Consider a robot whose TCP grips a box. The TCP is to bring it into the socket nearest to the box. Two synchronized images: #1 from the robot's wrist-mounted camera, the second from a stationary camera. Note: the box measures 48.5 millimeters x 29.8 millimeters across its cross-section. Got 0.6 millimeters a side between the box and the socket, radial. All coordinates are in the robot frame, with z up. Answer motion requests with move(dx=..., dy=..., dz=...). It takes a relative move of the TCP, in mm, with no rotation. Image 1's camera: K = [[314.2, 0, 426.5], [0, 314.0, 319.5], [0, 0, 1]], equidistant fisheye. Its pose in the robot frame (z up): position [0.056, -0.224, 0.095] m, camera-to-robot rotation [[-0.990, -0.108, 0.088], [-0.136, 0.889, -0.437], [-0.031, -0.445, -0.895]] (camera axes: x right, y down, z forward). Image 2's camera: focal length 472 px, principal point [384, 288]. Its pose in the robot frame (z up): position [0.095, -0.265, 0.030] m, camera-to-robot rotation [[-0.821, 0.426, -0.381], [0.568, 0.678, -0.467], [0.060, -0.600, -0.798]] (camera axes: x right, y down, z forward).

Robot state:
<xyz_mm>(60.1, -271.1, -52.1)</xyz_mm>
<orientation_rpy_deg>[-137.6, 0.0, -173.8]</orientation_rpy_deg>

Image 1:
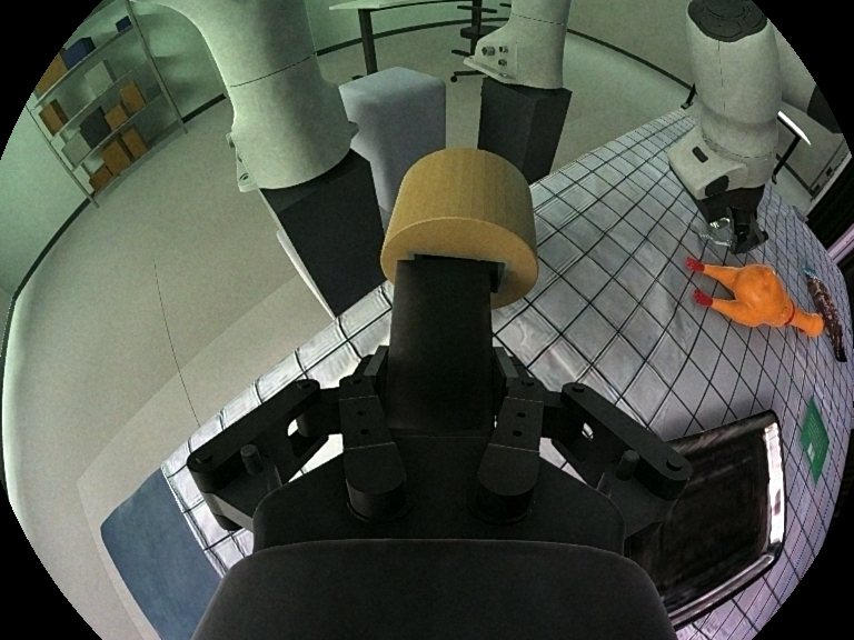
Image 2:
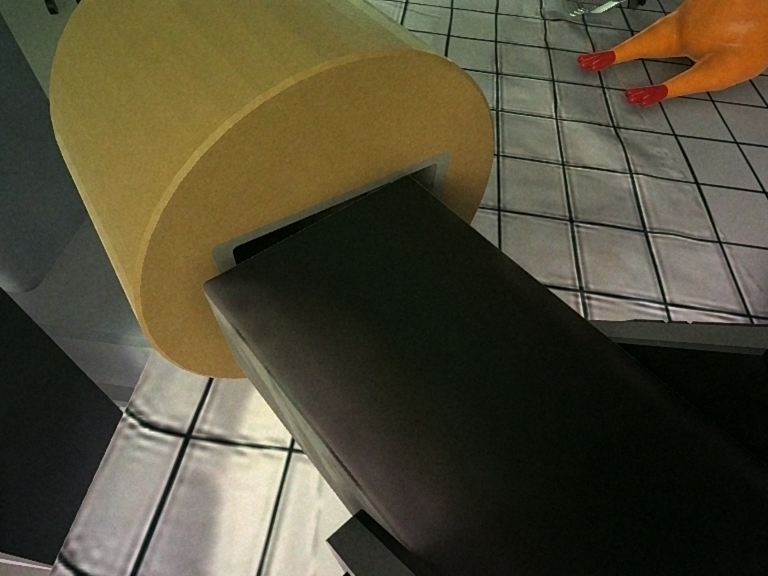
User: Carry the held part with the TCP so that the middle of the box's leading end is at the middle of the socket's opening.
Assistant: move(dx=-8.7, dy=-3.0, dz=-2.6)
